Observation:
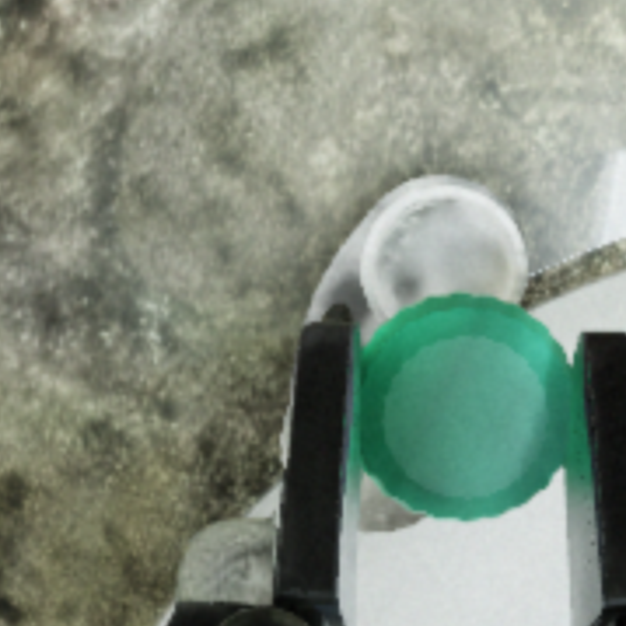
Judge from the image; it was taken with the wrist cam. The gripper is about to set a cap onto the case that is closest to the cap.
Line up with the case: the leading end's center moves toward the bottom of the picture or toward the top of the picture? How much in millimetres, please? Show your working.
Leading end at (461, 403), case at (444, 268)
Gap along the axis ≈ 22.8 mm
Pushed straight on, it lands at (452, 368)
Its miss has a component of 99.1 px toward the bottom of the picture
Scale that way ≈ 6.06 px/mm
Offset = 99.1 / 6.06 = 16.4 mm
So: 16.4 mm up

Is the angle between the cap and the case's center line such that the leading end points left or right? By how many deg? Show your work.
Leading end at (461, 403)
10 mm back along its center line: (465, 418)
If it were straight, that would be at (466, 422)
The difference has a component of 0.5 px left
At about 7.63 px/mm, that's 0.5 / 7.63 = 0.1 mm
Its rear end leans asin(0.1 / 10) = 1° that way, so its leading end points right
So: 1° right
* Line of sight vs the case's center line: 7°
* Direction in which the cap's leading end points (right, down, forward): [0.00, -0.14, 0.99]
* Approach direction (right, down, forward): [-0.01, -0.20, 0.98]
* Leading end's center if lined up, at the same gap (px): (451, 287)
